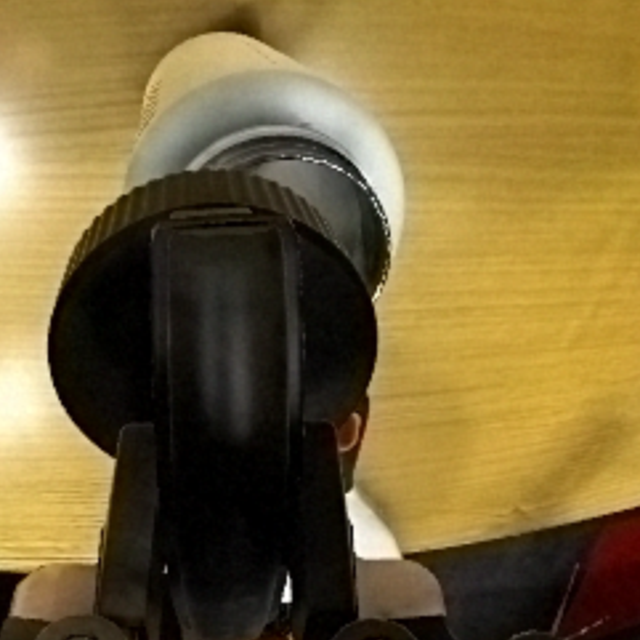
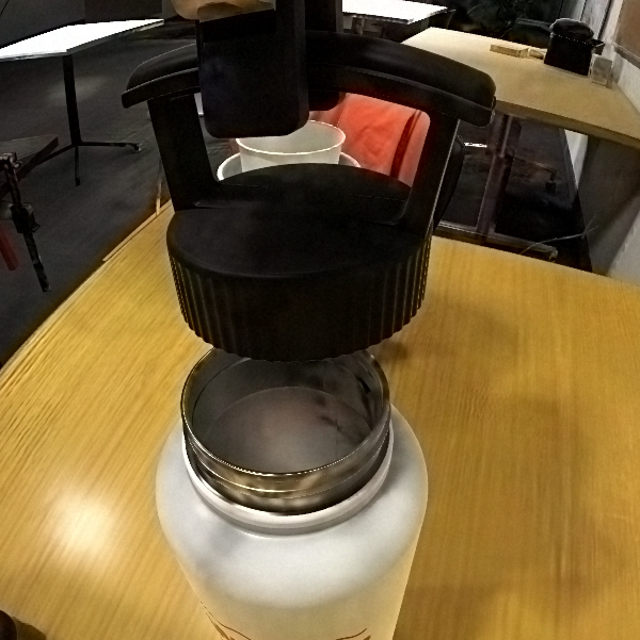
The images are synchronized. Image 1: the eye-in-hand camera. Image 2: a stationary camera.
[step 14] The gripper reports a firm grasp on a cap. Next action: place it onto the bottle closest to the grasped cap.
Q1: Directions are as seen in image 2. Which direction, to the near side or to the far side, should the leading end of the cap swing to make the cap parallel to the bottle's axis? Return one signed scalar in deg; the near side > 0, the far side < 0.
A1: -1.3
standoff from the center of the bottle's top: 20.7 mm
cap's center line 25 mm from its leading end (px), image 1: [215, 372]
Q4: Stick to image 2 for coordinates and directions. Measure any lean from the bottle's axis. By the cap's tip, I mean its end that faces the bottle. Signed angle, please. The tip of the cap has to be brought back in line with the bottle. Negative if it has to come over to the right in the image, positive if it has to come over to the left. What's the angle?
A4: 2.6°
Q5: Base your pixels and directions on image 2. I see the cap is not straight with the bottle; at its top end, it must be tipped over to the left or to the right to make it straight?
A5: It must be tipped to the right.
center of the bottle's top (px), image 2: [284, 389]
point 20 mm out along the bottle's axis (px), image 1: [298, 296]
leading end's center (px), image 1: [209, 309]
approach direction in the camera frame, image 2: [-0.15, 0.70, 0.70]
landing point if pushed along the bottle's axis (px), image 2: [302, 340]
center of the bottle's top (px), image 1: [284, 263]
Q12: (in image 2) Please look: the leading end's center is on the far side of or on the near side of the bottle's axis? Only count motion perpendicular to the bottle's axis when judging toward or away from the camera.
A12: far side
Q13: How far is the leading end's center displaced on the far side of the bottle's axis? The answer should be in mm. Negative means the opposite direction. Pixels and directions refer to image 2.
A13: +20.1
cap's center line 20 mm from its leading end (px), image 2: [299, 218]
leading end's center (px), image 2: [302, 283]
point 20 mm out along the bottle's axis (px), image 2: [280, 332]
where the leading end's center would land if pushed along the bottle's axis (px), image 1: [204, 272]
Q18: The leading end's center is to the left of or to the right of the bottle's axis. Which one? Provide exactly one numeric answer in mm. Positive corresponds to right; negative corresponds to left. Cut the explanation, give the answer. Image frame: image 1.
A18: -20.7
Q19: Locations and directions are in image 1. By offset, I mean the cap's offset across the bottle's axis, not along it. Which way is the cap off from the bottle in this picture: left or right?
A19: left
